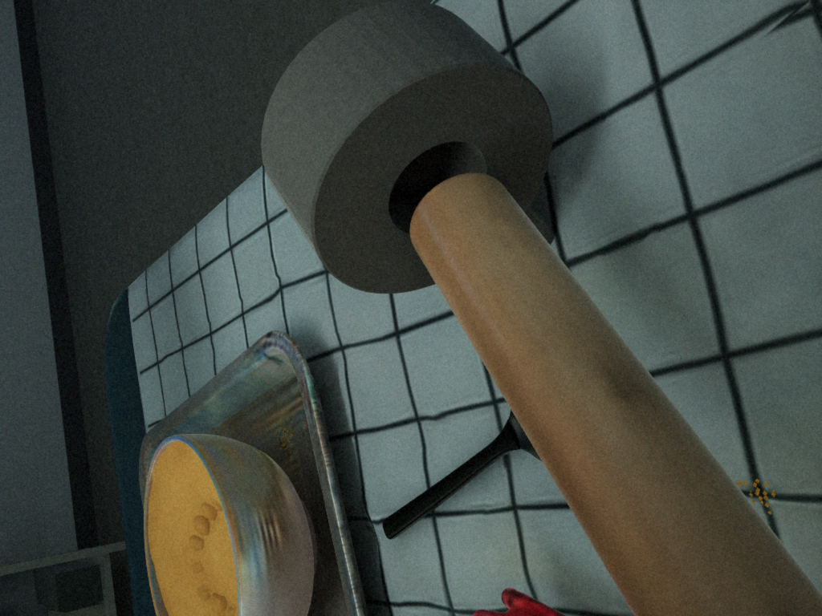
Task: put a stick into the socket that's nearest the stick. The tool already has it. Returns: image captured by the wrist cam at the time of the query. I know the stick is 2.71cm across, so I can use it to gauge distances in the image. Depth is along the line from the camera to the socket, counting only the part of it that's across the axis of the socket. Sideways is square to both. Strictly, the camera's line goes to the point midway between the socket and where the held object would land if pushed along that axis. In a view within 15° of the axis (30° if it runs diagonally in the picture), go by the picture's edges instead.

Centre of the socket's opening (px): x=438, y=190
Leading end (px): x=458, y=216
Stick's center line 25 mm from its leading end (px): x=500, y=278
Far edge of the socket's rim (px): x=461, y=217
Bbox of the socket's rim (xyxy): [388, 141, 486, 234]
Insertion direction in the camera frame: [-0.47, -0.65, 0.60]
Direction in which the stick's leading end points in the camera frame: [-0.36, -0.65, 0.67]
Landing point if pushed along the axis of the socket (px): x=429, y=183
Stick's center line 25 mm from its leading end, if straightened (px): x=511, y=278
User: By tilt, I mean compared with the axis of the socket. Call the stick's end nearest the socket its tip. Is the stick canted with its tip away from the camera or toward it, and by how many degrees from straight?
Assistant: Tip away from the camera, 6°
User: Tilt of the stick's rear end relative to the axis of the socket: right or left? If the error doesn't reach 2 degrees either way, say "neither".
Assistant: Left
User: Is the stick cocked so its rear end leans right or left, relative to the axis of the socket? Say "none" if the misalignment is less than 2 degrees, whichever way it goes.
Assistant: Left
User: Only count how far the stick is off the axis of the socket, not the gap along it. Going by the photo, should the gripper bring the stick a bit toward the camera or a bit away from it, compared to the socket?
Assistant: A bit away from the camera, 4.3 mm.
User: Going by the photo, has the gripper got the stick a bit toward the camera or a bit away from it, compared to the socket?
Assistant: A bit toward the camera, 4.3 mm.
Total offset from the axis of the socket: 4.4 mm
